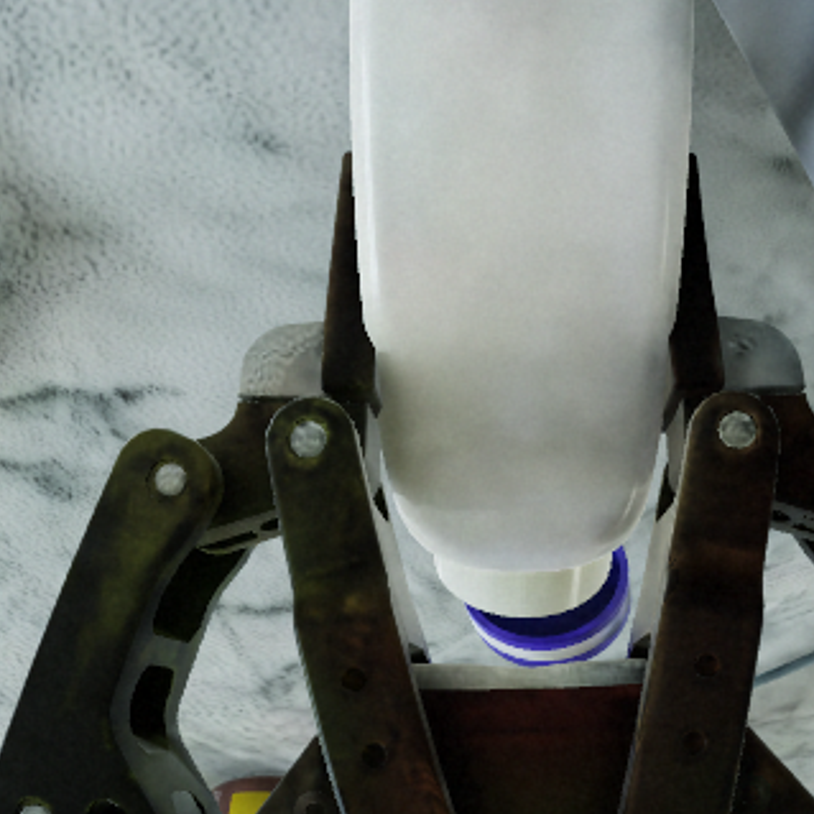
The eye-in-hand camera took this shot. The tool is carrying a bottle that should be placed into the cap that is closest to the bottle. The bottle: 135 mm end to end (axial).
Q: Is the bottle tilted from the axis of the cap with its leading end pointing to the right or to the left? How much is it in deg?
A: 11° left
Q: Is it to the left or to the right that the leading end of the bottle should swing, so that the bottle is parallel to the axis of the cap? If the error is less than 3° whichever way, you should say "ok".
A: Right
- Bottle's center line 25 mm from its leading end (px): (521, 455)
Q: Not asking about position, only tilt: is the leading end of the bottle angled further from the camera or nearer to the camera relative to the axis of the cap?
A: Nearer
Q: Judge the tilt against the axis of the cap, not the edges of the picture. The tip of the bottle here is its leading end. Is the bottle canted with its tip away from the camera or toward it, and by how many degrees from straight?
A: Tip toward the camera, 10°
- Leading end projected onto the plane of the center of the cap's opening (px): (546, 631)
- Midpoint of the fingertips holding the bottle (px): (518, 176)
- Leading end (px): (522, 554)
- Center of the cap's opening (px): (542, 572)
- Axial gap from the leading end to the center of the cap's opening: 31 mm
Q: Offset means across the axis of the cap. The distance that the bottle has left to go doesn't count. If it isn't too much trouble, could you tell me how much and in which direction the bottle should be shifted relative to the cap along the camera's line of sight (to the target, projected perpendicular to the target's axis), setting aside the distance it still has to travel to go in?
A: 16 mm away from the camera
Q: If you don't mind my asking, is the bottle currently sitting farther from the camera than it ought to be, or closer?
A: closer
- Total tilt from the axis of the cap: 15°
